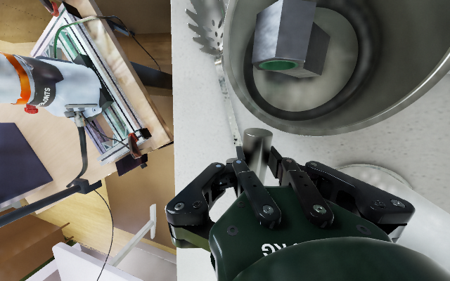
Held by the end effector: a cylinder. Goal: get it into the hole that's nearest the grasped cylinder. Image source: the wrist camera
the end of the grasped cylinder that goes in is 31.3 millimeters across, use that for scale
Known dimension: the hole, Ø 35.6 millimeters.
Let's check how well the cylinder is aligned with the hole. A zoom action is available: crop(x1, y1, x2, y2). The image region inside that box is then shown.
crop(130, 0, 360, 230)
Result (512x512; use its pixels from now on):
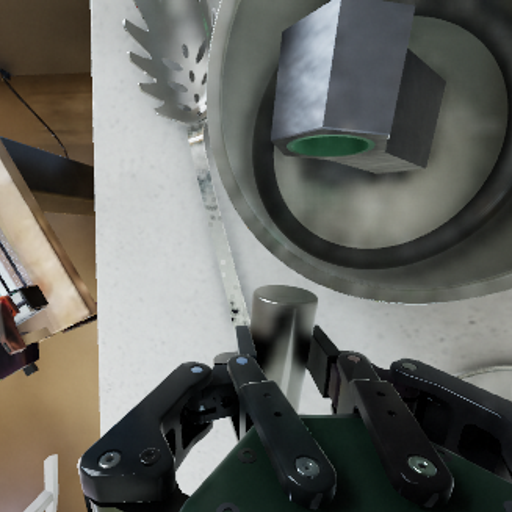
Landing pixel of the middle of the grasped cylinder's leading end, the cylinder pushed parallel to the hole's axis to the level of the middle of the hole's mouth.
[306, 132]
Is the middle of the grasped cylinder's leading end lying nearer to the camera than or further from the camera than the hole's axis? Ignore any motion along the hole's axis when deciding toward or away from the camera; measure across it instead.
nearer
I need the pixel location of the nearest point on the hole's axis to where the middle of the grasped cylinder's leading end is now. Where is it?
[307, 287]
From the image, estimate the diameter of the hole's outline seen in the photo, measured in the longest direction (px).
77
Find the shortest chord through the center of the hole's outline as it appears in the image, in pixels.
19
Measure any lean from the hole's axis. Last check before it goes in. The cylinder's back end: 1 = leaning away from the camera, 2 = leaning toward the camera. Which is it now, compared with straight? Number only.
1
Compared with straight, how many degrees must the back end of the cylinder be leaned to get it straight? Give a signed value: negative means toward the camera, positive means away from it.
-6.7°
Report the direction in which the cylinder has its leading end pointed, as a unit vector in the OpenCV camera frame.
[0.04, -0.93, -0.37]
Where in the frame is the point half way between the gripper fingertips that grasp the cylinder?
[274, 341]
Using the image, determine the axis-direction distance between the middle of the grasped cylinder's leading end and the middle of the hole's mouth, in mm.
69.9
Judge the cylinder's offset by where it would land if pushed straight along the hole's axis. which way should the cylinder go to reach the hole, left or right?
right
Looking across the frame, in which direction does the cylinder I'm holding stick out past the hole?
To the left.
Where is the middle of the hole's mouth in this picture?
[328, 147]
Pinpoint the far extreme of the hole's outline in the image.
[326, 155]
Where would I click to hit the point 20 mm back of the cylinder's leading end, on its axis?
[280, 330]
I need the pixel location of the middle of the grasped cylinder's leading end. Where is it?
[285, 293]
